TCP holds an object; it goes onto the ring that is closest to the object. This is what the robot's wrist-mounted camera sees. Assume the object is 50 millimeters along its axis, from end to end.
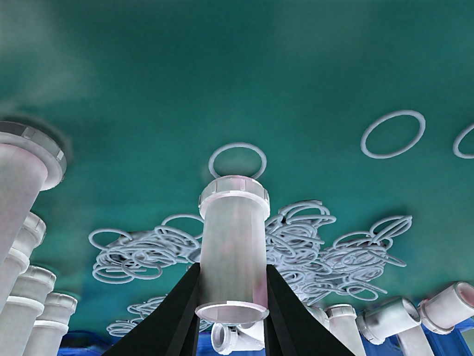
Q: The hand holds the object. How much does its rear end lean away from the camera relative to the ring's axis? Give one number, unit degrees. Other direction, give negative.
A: 1

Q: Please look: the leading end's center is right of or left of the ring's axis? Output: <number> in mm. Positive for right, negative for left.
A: -2

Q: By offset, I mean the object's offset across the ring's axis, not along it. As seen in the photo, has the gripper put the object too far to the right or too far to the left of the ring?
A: It has put it too far to the left.

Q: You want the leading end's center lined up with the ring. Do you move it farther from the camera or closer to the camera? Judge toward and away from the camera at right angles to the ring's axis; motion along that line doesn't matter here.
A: closer

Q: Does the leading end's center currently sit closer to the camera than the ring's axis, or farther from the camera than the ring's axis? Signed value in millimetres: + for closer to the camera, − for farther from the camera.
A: -14

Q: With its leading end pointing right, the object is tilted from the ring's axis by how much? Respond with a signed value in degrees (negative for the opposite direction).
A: 5

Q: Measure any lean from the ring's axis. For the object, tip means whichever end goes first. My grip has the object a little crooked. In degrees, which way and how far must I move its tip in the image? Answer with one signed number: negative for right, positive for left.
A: 5°
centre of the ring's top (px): (237, 166)
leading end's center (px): (235, 193)
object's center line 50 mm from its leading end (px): (231, 313)
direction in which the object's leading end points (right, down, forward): [0.02, -0.76, 0.65]
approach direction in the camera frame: [-0.07, -0.74, 0.67]
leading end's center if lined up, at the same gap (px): (238, 171)
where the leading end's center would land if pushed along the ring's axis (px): (234, 188)
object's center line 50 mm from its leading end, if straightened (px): (244, 312)
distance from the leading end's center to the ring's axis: 15 mm
